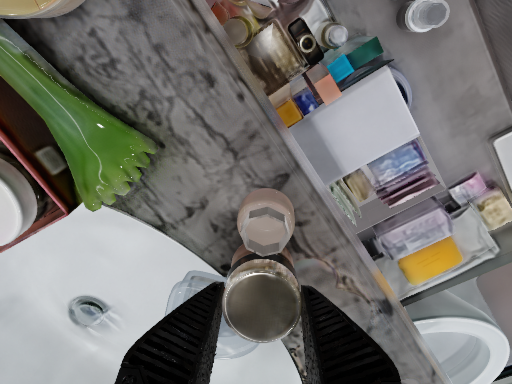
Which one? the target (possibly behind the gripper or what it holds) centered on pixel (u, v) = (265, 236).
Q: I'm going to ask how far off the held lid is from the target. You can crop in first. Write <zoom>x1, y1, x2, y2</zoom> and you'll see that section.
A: <zoom>140, 160, 350, 370</zoom>
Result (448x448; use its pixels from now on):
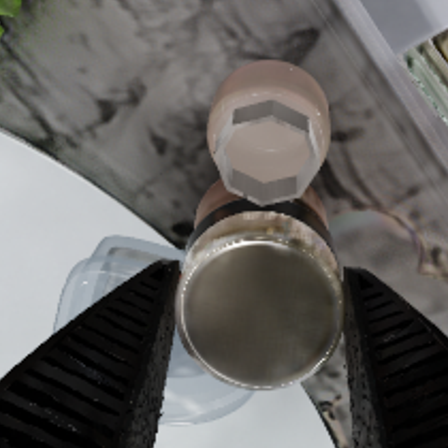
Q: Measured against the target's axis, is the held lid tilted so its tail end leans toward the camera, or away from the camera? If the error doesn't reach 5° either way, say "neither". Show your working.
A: Leading end at (260, 284)
10 mm back along its center line: (259, 307)
If it were straight, that would be at (258, 318)
The difference has a component of 10.0 px toward the camera
At about 3.77 px/mm, that's 10.0 / 3.77 = 2.7 mm
Its tail end leans asin(2.7 / 10) = 16° that way, so its leading end points away from the camera
=> Toward
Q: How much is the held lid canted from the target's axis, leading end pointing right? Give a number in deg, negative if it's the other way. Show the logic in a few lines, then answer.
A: Leading end at (260, 284)
10 mm back along its center line: (259, 307)
If it were straight, that would be at (258, 318)
The difference has a component of 0.2 px right
At about 4.94 px/mm, that's 0.2 / 4.94 = 0.0 mm
Its tail end leans asin(0.0 / 10) = 0° that way
=> 0
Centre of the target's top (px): (266, 162)
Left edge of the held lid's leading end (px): (181, 279)
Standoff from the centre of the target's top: 46.7 mm
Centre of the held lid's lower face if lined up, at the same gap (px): (258, 279)
